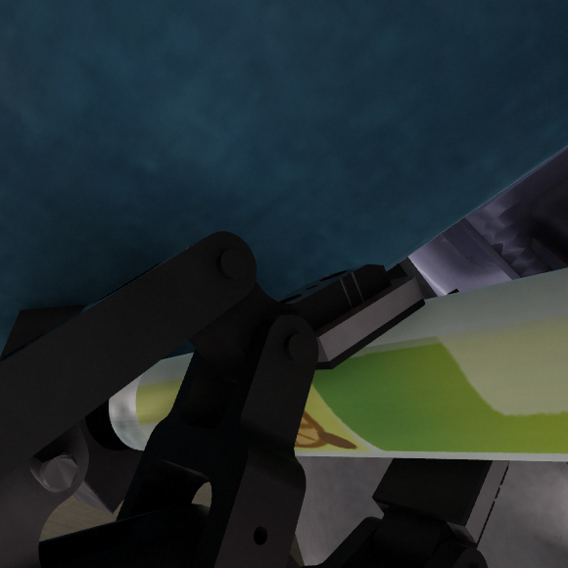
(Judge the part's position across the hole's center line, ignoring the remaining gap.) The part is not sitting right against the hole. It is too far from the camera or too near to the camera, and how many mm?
Too far from the camera, by 3.5 mm.

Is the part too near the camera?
No

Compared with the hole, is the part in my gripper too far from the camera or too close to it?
It's too far from the camera.

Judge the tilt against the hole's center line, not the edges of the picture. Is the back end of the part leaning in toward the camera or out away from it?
away

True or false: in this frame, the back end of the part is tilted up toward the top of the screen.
True

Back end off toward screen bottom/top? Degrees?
Toward screen top, 3°

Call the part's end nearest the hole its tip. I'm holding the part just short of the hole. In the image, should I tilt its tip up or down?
Up
